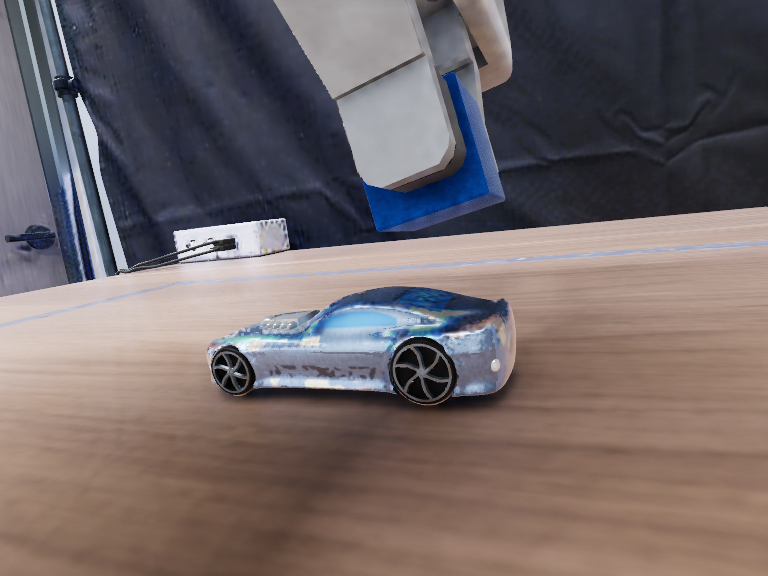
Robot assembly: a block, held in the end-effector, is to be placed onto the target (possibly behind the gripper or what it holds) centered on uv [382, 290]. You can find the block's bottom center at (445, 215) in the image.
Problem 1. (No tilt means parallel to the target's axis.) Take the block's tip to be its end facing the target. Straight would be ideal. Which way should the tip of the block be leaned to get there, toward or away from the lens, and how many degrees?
Away from the lens, 8°
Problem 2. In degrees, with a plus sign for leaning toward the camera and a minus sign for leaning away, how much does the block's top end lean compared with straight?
-8°
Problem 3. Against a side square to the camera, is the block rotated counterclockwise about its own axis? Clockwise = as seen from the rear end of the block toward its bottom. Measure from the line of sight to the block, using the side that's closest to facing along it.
No
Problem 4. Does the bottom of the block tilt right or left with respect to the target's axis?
Right
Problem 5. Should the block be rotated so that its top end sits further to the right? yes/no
yes
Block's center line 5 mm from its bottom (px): (439, 194)
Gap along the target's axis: 15.4 mm
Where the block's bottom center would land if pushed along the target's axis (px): (451, 281)
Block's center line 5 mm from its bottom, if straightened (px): (443, 193)
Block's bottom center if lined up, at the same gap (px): (374, 224)
